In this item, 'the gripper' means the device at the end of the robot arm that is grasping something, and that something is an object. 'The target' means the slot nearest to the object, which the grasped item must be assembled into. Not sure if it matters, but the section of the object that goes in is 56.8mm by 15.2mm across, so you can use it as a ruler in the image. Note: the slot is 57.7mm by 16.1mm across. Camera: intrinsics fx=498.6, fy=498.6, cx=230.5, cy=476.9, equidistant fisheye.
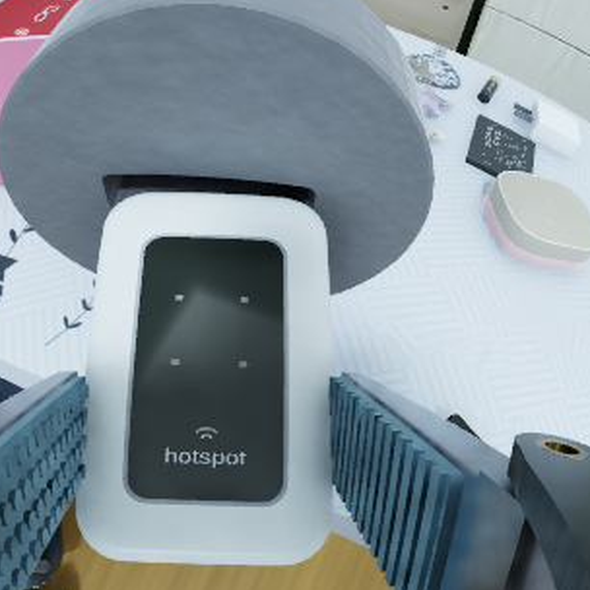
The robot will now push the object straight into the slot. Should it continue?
Not yet. Tilt the object's back end 6.2° left and 5.5° toward the camera, pivoting on its leading end. Roll it 2.7° counterclockwise, as seen from its back end. Shift the object 2.8 mm left. Then slide it straight in.
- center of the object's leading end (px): (216, 205)
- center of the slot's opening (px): (207, 197)
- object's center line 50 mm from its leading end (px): (208, 378)
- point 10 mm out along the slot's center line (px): (201, 223)
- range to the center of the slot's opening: 14.2 cm
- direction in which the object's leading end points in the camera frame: [0.03, -0.99, 0.10]
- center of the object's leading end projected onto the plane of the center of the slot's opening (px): (217, 198)
